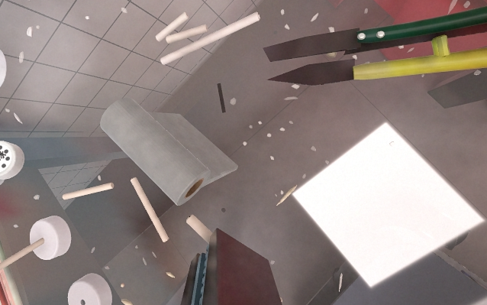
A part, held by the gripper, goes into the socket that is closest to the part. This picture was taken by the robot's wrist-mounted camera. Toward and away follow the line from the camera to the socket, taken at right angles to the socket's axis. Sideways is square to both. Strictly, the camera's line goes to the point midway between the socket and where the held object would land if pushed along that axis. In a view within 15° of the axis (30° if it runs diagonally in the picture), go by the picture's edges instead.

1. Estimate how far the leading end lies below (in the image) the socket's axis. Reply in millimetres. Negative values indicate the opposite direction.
10.0

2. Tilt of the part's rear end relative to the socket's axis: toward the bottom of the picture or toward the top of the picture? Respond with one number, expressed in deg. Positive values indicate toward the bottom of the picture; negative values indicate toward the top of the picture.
-2

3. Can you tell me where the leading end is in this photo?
(189, 217)

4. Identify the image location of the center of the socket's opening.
(194, 188)

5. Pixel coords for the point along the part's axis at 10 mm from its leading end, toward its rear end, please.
(206, 234)

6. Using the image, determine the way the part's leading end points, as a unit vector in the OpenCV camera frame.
[-0.73, -0.61, 0.30]

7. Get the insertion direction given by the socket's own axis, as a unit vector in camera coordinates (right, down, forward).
[-0.72, -0.64, 0.28]

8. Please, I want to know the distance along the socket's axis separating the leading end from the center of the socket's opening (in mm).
6.5 mm

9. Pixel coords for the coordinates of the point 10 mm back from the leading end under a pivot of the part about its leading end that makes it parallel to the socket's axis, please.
(206, 235)

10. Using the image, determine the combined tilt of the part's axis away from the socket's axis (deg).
2 deg
